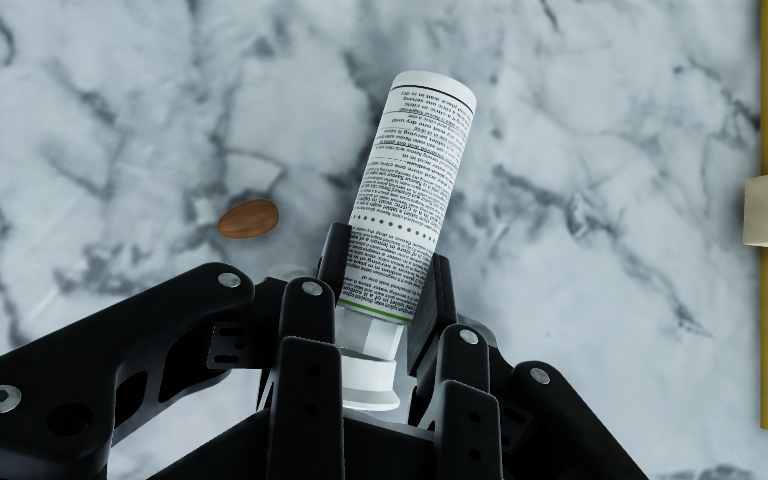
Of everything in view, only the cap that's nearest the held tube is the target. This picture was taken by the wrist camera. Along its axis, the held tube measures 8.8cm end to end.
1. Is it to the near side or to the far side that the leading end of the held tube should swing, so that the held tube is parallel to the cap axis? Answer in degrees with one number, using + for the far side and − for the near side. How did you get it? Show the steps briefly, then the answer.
If it were straight, the held tube would be seen about 85° from end-on
It's seen about 84° from end-on
Its rear end leans 85 - 84 = 1° to the near side, so its leading end points to the far side
Answer: -1
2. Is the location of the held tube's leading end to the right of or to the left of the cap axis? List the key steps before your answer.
Leading end at (358, 348), cap at (351, 353)
Gap along the axis ≈ 1.6 mm
Pushed straight in, it lands at (357, 353)
Its miss has a component of 5.8 px right
Scale that way ≈ 3.2 px/mm
Offset = 5.8 / 3.2 = 1.8 mm
Answer: Right
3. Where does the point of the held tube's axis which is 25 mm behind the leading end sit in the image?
(381, 272)
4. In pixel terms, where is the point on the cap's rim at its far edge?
(352, 349)
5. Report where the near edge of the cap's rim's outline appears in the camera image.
(350, 357)
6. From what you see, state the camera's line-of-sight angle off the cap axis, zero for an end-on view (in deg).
85
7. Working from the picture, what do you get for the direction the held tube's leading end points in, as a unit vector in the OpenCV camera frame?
[-0.29, 0.95, -0.11]
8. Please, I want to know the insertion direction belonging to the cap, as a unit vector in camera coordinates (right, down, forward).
[-0.19, 0.97, -0.12]
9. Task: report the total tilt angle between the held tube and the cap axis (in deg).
6
